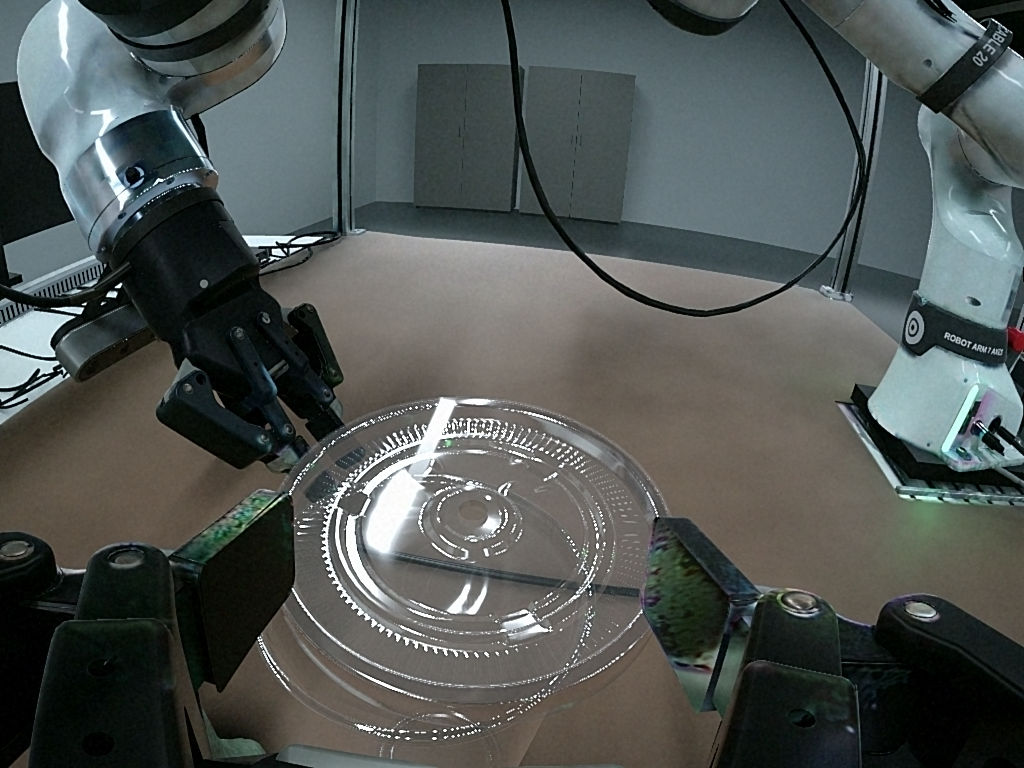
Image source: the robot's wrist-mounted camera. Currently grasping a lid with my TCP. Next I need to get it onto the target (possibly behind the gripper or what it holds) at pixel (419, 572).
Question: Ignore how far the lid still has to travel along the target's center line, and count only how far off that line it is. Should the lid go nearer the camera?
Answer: No

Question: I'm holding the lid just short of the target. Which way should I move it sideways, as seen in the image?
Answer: Left.

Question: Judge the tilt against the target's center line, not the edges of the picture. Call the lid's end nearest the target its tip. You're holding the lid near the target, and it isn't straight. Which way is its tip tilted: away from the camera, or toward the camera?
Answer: away

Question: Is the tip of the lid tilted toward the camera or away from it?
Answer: away
